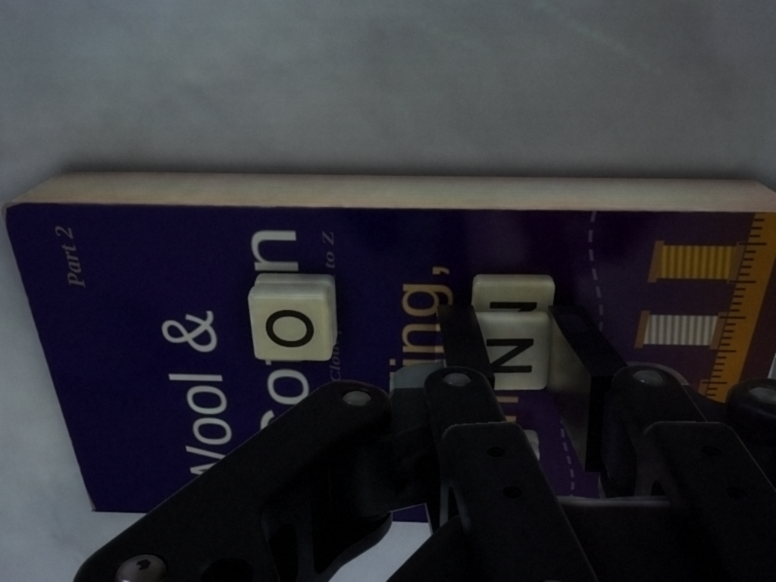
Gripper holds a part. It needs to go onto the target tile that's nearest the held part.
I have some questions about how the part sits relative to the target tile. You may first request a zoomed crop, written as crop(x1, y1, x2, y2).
crop(410, 250, 600, 440)
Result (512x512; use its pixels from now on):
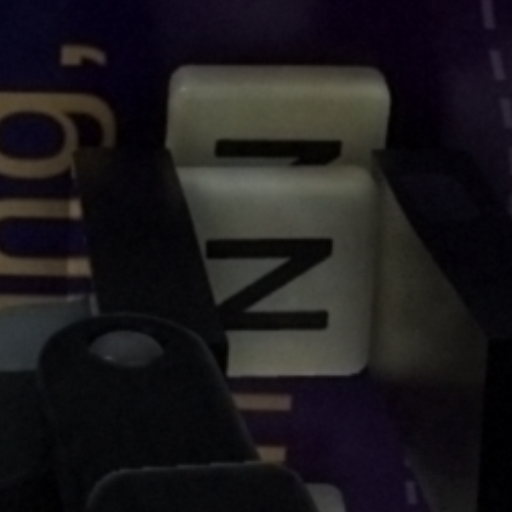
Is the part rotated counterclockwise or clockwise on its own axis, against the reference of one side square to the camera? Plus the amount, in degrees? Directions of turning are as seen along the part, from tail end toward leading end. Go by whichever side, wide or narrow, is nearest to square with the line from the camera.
clockwise, 20.3°
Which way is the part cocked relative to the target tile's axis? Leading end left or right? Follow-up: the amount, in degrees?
left, 4.4°
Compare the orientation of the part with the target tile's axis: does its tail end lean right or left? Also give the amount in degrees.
right, 4.4°
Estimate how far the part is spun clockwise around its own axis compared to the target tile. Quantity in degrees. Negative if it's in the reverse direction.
-0.5
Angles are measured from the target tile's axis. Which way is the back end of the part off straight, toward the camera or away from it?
Toward the camera, by 8.8°.
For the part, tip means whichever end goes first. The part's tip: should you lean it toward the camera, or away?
toward
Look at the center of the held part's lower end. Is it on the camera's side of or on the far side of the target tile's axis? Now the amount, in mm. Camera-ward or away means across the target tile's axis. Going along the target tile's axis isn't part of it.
far side, 7 mm
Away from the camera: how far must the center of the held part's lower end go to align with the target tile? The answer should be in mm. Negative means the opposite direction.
-7
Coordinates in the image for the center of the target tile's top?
[275, 181]
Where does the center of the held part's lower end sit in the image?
[259, 263]
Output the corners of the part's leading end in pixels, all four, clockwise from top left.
[156, 166], [372, 163], [359, 356], [151, 359]
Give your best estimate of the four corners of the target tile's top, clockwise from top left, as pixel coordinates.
[172, 86], [395, 88], [373, 271], [162, 268]
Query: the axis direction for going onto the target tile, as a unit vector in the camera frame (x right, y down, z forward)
[0.04, -0.50, 0.87]
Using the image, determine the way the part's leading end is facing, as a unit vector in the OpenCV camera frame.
[0.00, -0.35, 0.94]
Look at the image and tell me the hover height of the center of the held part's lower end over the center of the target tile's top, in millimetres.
2 mm
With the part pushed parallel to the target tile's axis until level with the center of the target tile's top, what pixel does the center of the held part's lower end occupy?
[257, 249]
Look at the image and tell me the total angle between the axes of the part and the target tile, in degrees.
9.8°
